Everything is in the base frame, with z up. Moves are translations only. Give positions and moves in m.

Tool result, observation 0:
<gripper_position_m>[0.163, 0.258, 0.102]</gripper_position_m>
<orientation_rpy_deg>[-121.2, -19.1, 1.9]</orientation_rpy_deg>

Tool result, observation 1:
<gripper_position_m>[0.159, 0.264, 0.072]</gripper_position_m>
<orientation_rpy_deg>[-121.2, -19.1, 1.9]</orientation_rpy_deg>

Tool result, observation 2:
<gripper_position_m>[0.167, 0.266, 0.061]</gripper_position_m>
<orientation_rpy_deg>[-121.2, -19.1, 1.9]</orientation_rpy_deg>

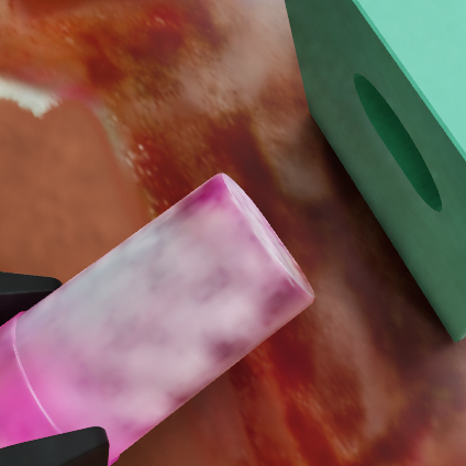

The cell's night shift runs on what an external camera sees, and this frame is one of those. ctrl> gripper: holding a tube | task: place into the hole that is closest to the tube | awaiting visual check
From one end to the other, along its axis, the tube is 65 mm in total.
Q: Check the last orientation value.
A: [-121.2, -19.1, 1.9]
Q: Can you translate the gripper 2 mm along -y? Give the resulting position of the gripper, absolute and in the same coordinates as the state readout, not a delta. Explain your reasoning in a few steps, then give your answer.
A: Now at [0.167, 0.266, 0.061]
Move by [0.000, -0.002, 0.000]
x: 0.167 + 0.000 = 0.167
y: 0.266 - 0.002 = 0.264
z: 0.061 + 0.000 = 0.061
So: [0.167, 0.264, 0.061]
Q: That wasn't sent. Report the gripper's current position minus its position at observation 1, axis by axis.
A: [0.008, 0.002, -0.011]
